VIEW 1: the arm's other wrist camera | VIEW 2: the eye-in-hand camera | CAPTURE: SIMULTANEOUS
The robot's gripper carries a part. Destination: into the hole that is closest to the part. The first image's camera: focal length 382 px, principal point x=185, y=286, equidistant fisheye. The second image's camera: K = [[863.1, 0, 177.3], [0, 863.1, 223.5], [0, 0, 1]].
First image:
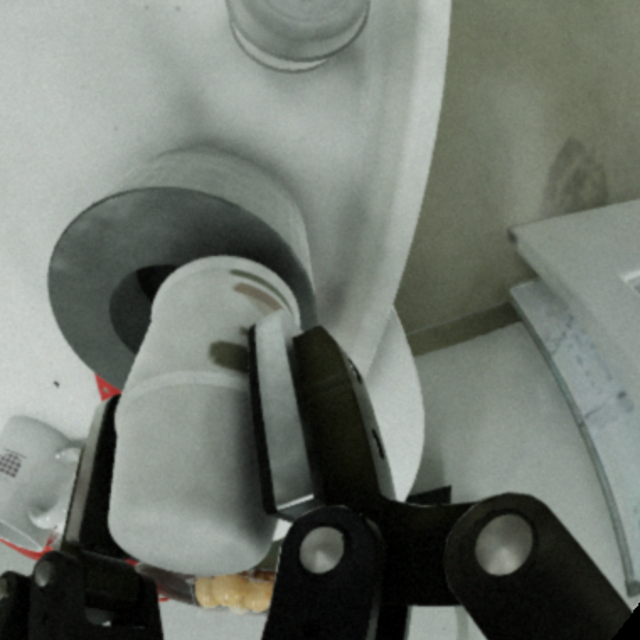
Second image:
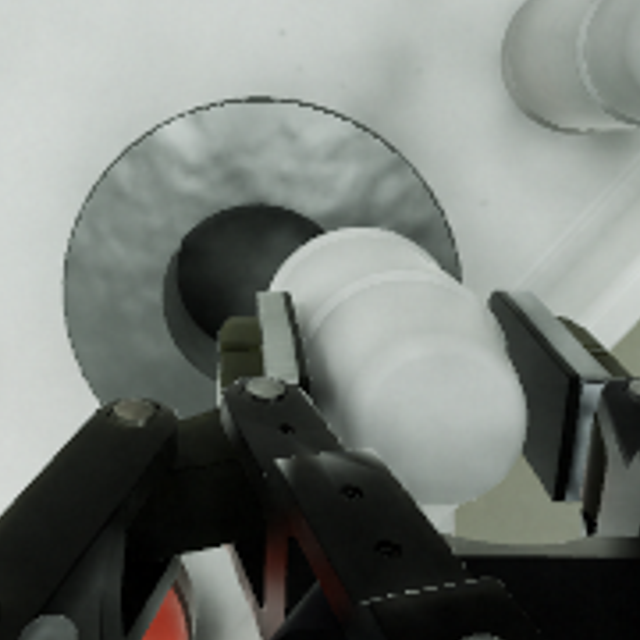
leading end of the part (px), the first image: x=225, y=322
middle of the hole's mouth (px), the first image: x=173, y=323
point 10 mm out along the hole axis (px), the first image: x=165, y=342
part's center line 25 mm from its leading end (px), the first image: x=216, y=379
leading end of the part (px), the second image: x=357, y=321
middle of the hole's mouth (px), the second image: x=257, y=299
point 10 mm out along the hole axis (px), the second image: x=256, y=309
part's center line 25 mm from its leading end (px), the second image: x=380, y=349
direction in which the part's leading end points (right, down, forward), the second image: [0.03, -0.11, 0.99]
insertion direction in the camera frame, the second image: [0.11, -0.15, 0.98]
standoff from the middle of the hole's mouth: 12 mm
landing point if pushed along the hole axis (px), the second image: x=353, y=308
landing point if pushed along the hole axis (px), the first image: x=230, y=298

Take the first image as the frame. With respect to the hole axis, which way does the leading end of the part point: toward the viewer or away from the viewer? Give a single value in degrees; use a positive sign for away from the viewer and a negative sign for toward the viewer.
5

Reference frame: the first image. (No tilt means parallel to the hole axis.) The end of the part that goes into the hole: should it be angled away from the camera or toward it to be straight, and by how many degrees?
Toward the camera, 5°

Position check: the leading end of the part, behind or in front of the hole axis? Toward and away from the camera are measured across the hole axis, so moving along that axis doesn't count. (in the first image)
in front

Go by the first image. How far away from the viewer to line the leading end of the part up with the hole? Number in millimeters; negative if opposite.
17

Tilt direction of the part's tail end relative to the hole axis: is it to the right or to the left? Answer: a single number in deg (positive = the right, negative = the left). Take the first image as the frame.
1
